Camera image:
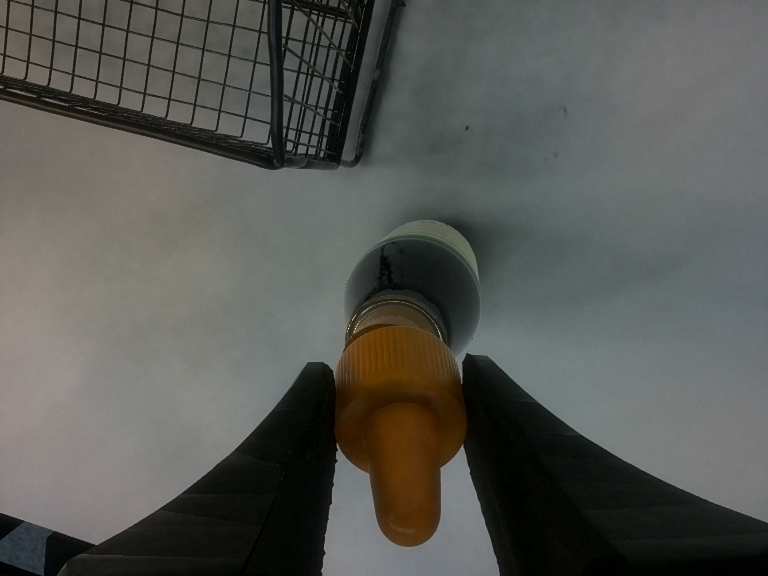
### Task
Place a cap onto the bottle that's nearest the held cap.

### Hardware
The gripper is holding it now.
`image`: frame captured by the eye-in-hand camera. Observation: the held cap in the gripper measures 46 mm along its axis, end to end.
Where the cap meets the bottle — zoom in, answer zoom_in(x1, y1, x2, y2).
zoom_in(210, 216, 570, 576)
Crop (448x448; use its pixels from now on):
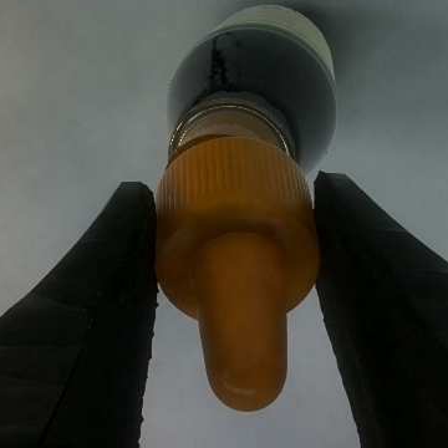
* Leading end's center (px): [232, 201]
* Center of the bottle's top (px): [219, 189]
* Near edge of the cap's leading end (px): [259, 138]
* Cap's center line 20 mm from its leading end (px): [238, 269]
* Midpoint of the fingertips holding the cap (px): [234, 218]
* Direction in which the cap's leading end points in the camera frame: [-0.03, -0.43, 0.90]
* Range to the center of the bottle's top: 13.7 cm
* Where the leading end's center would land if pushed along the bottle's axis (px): [237, 188]
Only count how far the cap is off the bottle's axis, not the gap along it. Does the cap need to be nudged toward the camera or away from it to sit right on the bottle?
Away from it
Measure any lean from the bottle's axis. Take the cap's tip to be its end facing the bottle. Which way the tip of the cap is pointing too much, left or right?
It points too much to the left.
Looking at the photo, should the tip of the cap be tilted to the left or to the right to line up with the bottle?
To the right.
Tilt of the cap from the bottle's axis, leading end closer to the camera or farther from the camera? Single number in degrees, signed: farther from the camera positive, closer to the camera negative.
-9.3
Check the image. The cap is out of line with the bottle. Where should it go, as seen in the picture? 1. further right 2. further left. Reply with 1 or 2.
2
